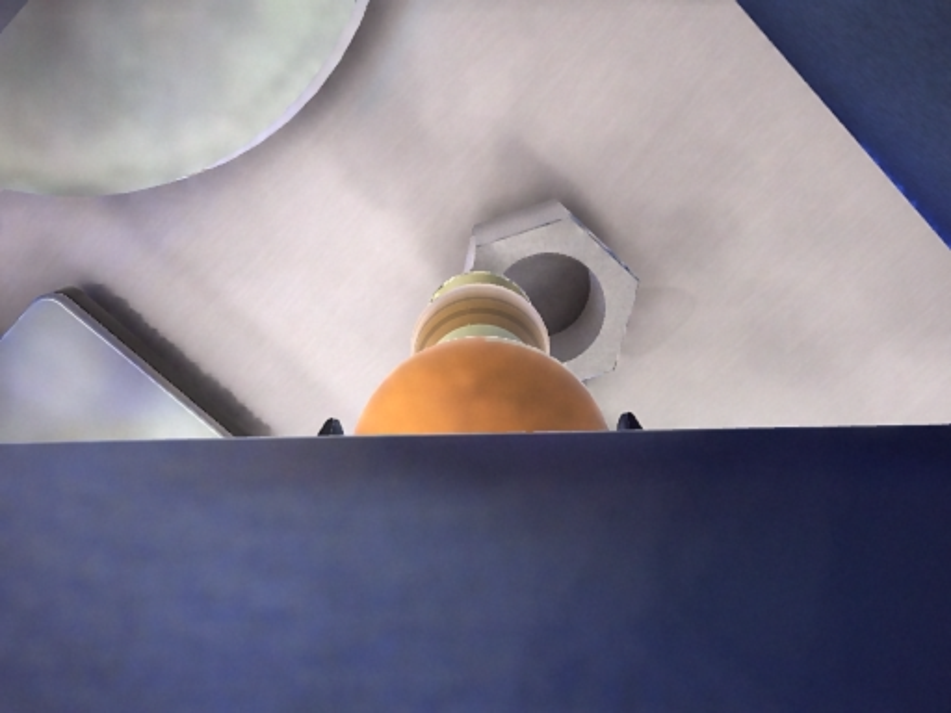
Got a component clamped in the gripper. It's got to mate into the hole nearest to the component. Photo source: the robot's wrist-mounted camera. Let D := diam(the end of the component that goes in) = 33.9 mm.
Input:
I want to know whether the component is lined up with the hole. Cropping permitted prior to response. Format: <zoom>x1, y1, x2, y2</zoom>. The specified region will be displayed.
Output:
<zoom>300, 80, 680, 460</zoom>
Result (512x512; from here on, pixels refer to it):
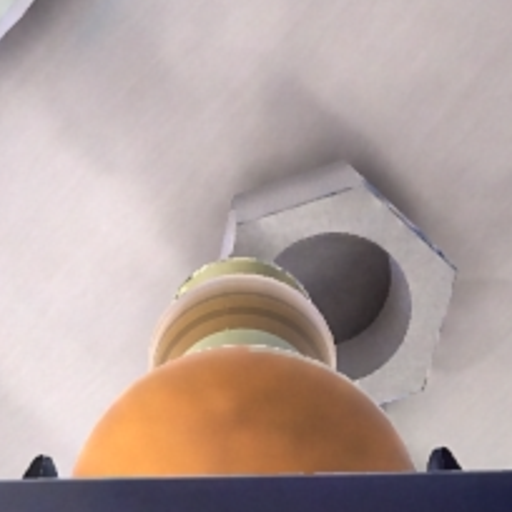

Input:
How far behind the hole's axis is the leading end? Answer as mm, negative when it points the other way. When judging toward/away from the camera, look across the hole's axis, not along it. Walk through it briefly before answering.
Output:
Leading end at (241, 330), hole at (332, 310)
Gap along the axis ≈ 21.7 mm
Pushed straight in, it lands at (239, 302)
Its miss has a component of 29.1 px toward the viewer
Scale that way ≈ 4.4 px/mm
Offset = 29.1 / 4.4 = 6.6 mm
Answer: -6.6

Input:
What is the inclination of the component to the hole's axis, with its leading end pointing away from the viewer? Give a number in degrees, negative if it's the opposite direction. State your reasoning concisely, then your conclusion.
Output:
Leading end at (241, 330)
50 mm back along its center line: (242, 424)
If it were straight, that would be at (248, 420)
The difference has a component of 2.7 px away from the viewer
At about 6.02 px/mm, that's 2.7 / 6.02 = 0.4 mm
Its back end leans asin(0.4 / 50) = 0° that way
Answer: 0
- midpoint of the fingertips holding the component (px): (242, 480)
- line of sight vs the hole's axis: 16°
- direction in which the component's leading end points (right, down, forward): [0.00, -0.33, 0.94]
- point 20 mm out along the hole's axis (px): (342, 336)
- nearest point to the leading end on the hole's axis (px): (343, 338)
